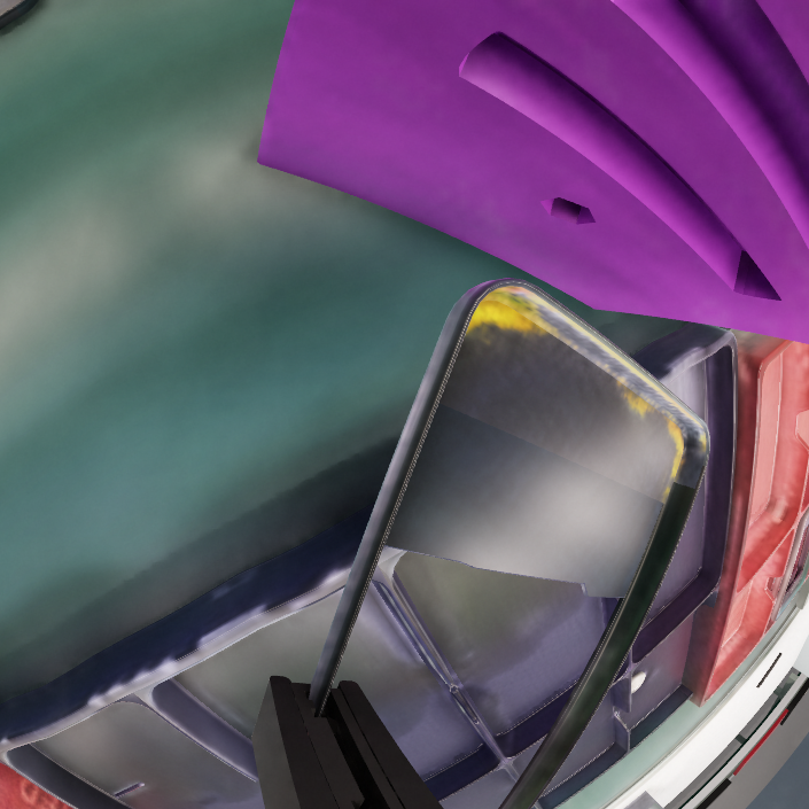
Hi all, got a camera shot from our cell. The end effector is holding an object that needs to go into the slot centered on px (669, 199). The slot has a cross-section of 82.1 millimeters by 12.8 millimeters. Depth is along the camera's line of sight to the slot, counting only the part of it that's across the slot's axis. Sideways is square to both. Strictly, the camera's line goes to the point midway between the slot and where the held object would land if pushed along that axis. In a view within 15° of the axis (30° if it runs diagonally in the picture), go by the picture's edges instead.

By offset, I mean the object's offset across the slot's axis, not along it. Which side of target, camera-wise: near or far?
Far.
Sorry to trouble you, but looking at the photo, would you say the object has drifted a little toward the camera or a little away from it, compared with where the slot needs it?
away
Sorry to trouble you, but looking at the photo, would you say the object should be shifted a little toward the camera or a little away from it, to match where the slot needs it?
toward
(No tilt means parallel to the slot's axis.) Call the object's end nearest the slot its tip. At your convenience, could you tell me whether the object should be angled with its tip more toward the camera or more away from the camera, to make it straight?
Toward
